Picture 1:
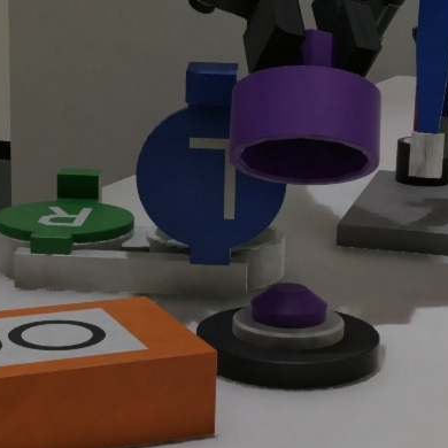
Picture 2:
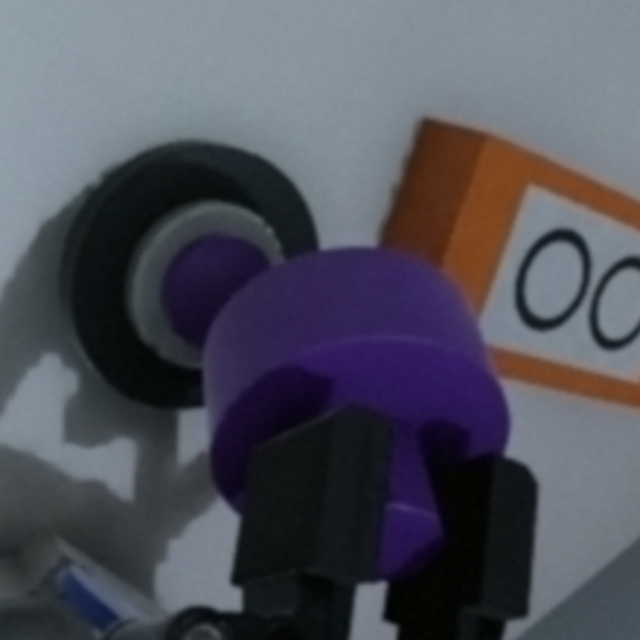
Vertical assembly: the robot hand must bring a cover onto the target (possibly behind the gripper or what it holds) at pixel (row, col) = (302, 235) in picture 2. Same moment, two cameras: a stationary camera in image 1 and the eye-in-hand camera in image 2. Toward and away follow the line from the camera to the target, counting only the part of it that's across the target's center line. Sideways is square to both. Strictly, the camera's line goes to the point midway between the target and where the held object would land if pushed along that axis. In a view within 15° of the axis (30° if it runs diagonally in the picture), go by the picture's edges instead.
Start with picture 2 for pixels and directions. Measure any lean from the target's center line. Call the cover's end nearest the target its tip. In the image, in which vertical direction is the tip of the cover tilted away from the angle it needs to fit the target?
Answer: Up
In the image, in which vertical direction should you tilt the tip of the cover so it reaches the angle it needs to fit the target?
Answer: Down
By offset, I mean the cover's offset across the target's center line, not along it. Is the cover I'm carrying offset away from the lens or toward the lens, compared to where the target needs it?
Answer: It's offset toward the lens.
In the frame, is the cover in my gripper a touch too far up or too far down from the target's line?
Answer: up
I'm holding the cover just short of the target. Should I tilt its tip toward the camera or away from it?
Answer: Toward the camera.
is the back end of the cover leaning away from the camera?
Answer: no
